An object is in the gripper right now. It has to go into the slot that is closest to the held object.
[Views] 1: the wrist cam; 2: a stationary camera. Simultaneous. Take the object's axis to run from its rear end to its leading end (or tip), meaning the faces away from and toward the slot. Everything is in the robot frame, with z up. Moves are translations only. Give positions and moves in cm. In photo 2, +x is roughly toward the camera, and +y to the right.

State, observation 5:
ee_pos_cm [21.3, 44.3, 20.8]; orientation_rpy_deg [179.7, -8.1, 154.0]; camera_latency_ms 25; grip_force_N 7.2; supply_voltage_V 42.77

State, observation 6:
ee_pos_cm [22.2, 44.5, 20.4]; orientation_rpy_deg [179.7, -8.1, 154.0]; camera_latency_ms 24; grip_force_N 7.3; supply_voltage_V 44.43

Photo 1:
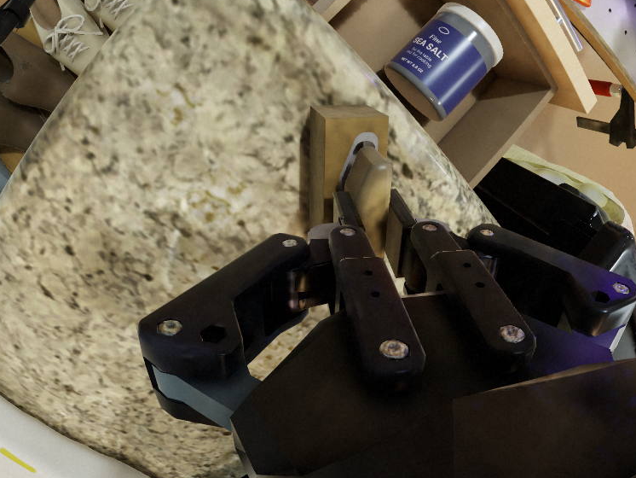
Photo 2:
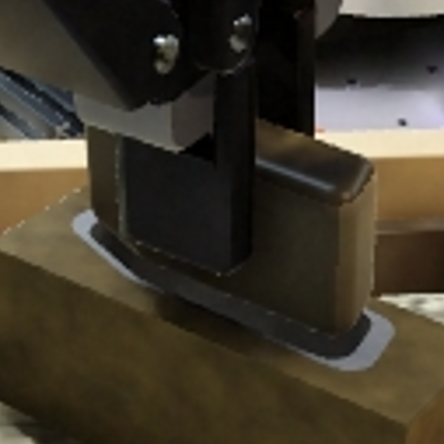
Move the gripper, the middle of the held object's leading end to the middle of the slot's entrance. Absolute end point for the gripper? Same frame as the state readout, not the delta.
[22.2, 44.5, 20.1]

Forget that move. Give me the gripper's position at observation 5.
[21.3, 44.3, 20.8]

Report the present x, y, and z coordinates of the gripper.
[22.2, 44.5, 20.4]
